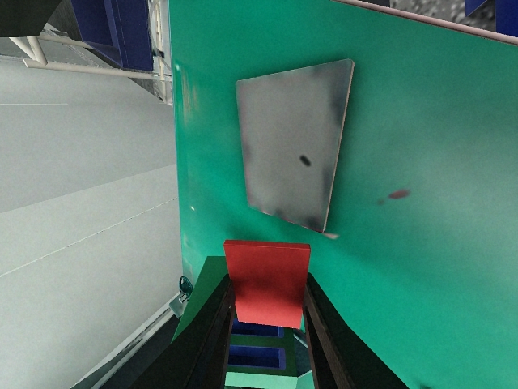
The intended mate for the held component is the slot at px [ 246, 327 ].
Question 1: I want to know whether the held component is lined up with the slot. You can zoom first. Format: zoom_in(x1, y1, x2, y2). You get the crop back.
zoom_in(150, 159, 380, 389)
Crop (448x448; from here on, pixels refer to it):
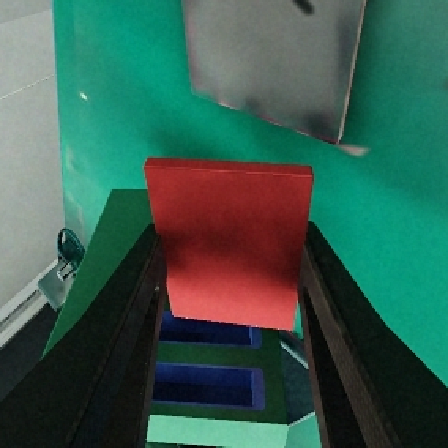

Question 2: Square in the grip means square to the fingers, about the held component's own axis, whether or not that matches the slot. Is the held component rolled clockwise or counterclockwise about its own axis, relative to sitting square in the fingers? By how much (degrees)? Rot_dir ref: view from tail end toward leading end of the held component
clockwise, 5°

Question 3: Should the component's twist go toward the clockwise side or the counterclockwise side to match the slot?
counterclockwise

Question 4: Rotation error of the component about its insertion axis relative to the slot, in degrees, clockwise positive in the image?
+4

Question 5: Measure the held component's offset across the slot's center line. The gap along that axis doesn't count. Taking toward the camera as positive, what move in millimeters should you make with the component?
-3.8 mm

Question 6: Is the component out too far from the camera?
No

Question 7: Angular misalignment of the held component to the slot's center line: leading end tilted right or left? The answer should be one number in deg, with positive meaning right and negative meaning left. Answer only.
0

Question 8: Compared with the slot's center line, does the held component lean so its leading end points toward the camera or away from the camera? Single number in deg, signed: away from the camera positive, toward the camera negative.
-1
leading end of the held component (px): (231, 317)
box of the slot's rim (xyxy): [124, 310, 252, 345]
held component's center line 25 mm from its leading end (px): (230, 273)
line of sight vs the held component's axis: 25°
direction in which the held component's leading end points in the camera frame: [0.05, 0.88, 0.46]
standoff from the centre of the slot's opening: 11.1 mm
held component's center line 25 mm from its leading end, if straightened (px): (230, 274)
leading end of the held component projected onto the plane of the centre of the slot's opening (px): (232, 333)
